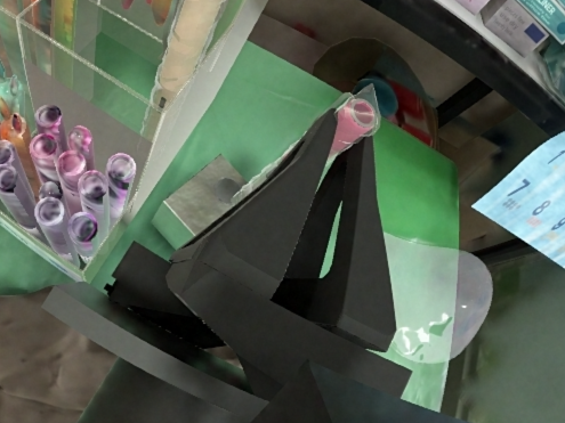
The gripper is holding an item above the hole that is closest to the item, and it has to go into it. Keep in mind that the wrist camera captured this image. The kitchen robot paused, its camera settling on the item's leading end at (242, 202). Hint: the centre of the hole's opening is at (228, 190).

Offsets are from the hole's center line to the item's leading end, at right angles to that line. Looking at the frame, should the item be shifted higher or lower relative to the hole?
Higher
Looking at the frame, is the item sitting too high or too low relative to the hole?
Too low
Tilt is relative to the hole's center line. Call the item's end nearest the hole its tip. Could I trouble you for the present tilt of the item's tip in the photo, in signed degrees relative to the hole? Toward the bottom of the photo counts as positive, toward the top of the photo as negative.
-4.4°
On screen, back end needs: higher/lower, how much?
Higher, 4.4°
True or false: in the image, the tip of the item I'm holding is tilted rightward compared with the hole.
True
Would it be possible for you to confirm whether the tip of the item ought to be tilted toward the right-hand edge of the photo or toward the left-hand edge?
It ought to be tilted toward the left-hand edge.
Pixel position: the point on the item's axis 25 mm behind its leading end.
(255, 193)
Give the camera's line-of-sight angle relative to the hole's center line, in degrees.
26.3 deg
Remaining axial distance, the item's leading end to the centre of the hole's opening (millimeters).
0.8 mm
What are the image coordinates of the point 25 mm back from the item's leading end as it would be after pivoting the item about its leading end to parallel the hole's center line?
(257, 190)
